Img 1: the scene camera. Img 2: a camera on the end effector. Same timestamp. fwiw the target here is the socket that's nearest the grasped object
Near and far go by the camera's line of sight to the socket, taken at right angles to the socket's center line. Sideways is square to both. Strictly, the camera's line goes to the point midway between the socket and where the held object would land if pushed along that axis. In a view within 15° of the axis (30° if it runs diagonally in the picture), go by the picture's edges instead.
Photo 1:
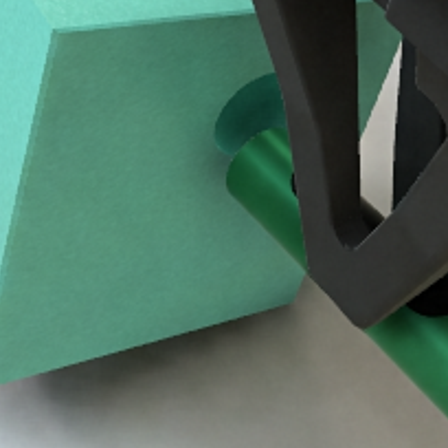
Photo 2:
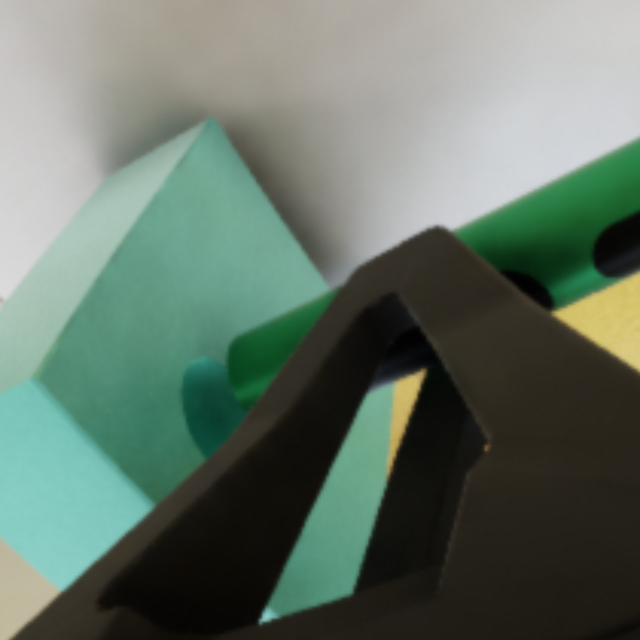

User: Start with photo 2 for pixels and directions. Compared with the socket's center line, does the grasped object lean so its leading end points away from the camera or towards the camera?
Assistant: Away
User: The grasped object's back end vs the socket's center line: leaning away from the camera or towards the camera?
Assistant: Towards
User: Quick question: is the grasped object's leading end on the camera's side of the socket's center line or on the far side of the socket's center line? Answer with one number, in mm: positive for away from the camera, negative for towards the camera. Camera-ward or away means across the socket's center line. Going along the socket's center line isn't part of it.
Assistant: +6.4
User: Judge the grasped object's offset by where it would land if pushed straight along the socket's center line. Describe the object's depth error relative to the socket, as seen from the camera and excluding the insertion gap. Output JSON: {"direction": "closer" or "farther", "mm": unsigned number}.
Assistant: {"direction": "farther", "mm": 6.4}
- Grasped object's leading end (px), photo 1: (259, 161)
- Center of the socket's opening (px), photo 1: (260, 114)
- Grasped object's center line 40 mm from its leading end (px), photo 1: (404, 303)
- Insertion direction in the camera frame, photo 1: [-0.52, -0.59, 0.62]
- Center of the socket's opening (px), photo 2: (223, 417)
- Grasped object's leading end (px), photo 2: (258, 381)
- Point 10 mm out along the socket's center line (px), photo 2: (275, 397)
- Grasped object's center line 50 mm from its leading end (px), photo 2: (540, 253)
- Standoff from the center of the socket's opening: 4.7 mm
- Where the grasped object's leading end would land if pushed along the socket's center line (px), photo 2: (235, 391)
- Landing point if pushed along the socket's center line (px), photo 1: (246, 145)
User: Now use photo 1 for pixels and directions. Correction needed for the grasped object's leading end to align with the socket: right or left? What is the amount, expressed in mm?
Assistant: Right, 5.5 mm
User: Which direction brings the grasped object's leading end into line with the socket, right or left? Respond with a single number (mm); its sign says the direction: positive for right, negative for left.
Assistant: +5.5
